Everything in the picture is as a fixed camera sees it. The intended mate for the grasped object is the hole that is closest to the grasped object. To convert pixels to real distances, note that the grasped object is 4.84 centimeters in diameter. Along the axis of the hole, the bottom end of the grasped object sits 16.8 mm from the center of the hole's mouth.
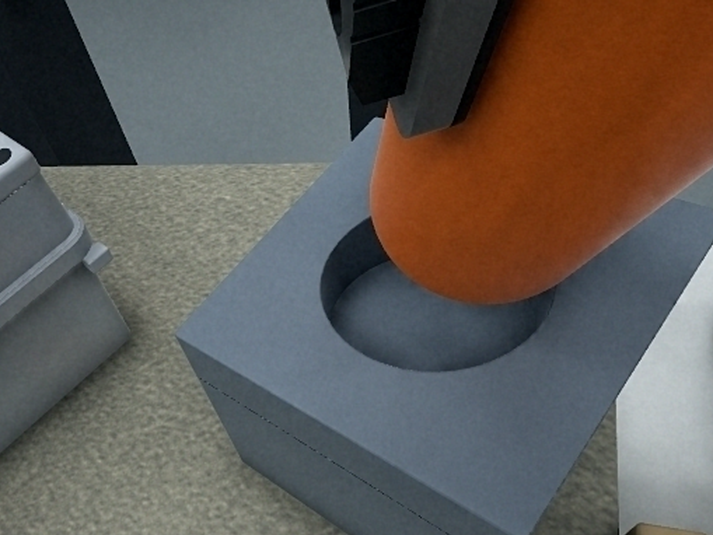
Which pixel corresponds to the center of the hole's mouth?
(431, 277)
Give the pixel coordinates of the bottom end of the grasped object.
(484, 195)
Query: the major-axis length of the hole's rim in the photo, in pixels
235 px
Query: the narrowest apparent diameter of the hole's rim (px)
172 px
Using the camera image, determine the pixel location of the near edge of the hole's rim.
(417, 371)
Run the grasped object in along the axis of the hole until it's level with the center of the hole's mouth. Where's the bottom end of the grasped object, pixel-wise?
(474, 251)
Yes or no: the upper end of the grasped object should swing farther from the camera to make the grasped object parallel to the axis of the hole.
Yes
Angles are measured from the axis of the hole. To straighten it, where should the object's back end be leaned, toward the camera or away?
It should be leaned away from the camera.
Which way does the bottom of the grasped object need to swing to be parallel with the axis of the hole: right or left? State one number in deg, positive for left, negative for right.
-11
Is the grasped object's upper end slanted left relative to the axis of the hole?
No
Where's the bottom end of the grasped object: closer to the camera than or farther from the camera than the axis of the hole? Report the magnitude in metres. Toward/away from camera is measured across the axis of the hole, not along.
Farther, 0.0087 m
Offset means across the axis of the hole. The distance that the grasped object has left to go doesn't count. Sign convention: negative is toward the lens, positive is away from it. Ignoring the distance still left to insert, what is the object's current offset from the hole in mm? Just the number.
8.7
